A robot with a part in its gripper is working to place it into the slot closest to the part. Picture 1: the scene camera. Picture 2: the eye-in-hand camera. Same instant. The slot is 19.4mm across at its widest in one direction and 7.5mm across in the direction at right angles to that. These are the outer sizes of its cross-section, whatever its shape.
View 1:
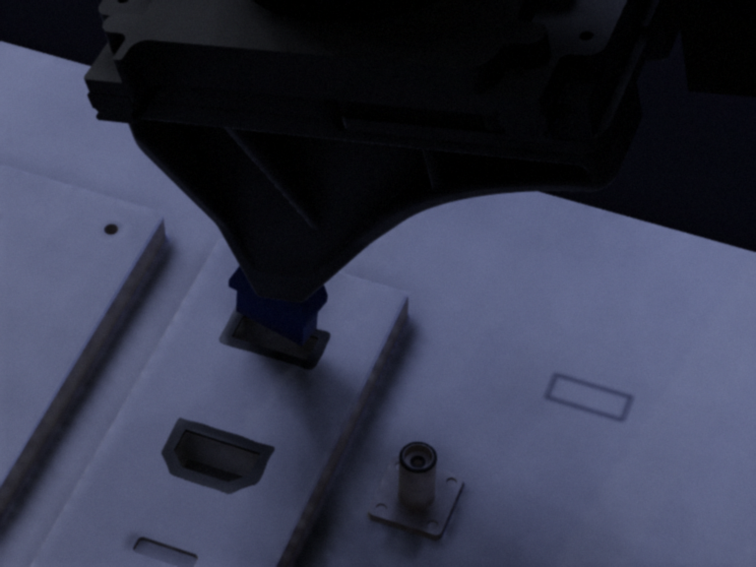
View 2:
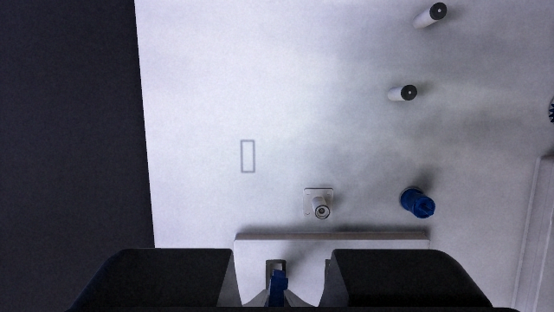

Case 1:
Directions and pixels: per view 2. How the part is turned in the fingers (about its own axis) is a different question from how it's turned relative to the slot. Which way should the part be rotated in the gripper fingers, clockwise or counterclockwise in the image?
Counterclockwise
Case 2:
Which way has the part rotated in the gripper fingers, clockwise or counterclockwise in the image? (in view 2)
Clockwise
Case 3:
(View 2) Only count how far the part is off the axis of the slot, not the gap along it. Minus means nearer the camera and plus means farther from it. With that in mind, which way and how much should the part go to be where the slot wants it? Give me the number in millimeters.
+0.6 mm
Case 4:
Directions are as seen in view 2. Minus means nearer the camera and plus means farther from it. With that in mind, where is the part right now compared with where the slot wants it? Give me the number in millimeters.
-0.6 mm
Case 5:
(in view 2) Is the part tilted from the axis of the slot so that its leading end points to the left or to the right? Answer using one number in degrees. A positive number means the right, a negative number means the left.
1
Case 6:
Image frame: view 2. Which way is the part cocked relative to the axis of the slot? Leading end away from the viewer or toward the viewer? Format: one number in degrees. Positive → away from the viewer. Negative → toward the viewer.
4
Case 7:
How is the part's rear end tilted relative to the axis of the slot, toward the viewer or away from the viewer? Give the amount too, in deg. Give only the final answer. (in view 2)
Toward, 4°
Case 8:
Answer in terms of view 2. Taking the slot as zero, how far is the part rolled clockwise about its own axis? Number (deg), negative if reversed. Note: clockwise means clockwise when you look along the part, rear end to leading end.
10
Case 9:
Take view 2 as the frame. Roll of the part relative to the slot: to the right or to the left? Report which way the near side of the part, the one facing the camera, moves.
Right
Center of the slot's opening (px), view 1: [275, 337]
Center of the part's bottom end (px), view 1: [276, 319]
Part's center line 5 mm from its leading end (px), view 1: [277, 306]
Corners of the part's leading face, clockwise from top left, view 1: [251, 293], [316, 328], [301, 346], [235, 311]
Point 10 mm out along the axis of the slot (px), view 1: [273, 310]
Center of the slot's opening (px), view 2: [275, 278]
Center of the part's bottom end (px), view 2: [276, 284]
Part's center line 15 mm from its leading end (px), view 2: [276, 300]
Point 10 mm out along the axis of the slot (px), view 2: [275, 288]
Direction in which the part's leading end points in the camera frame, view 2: [0.00, -0.12, 0.99]
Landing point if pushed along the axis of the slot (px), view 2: [276, 277]
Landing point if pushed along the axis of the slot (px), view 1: [277, 338]
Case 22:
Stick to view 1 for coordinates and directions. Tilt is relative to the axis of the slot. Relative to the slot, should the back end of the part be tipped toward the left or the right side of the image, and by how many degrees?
Toward the left side, 4 degrees
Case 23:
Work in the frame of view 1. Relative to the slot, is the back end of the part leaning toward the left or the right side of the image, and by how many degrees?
Toward the right side, 4 degrees
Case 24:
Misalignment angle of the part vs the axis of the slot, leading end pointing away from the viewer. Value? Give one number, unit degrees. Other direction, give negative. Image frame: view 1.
1
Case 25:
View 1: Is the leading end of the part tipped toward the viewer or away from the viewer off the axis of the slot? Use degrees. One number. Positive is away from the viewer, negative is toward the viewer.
1
